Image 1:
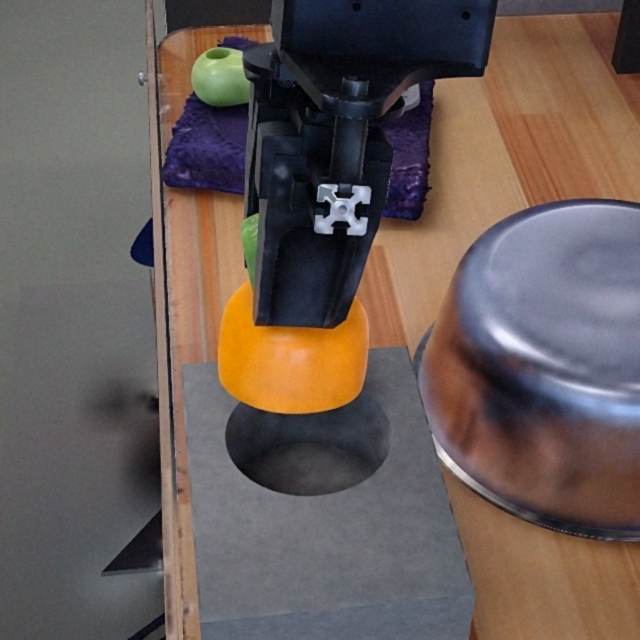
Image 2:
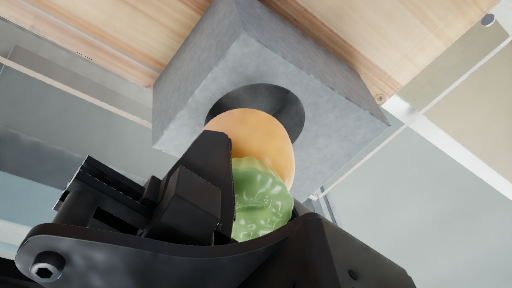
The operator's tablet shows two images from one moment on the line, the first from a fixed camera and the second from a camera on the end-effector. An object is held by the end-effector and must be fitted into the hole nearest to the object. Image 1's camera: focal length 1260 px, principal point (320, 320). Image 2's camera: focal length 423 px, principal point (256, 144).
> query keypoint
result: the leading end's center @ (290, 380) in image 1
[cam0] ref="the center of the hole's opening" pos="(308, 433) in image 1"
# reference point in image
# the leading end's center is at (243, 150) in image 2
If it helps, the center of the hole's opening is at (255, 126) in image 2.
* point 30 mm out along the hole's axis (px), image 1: (309, 349)
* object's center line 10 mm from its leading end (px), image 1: (293, 345)
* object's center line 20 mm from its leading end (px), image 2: (244, 177)
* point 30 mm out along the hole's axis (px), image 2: (269, 177)
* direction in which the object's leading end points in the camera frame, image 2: [-0.03, -0.48, 0.88]
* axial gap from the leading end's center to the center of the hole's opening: 14.3 mm
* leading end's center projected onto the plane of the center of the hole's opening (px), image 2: (238, 127)
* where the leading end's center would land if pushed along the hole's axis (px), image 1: (290, 418)

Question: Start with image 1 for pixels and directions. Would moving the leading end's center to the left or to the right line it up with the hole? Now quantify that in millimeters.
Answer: 4.7 mm right

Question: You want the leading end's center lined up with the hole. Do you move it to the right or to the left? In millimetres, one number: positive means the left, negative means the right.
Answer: -4.7

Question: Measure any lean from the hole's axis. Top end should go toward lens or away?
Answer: toward

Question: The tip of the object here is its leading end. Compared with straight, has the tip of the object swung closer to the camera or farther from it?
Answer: closer

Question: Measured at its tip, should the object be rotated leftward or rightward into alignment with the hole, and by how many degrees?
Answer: Rightward, 5°

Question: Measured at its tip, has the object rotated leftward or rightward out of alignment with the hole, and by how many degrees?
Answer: Leftward, 5°

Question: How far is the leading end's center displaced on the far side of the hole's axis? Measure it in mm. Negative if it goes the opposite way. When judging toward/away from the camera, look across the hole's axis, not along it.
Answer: +5.4

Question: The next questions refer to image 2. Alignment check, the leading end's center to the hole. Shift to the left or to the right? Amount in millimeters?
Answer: 7.0 mm right

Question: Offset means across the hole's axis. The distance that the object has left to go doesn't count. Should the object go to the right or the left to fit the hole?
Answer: It should go to the right.
